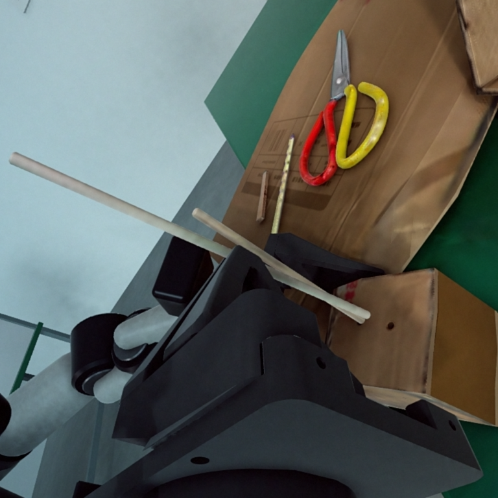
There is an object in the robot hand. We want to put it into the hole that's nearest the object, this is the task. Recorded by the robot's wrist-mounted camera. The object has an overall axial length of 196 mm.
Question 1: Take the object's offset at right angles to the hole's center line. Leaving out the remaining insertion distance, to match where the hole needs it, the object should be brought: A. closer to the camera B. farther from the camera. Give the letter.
A

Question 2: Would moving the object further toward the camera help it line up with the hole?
Yes

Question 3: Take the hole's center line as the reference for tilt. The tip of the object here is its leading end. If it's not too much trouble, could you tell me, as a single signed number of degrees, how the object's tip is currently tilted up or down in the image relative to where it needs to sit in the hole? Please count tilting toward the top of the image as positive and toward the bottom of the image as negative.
+3°

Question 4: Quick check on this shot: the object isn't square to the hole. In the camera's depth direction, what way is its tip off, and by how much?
Away from the camera, 4°
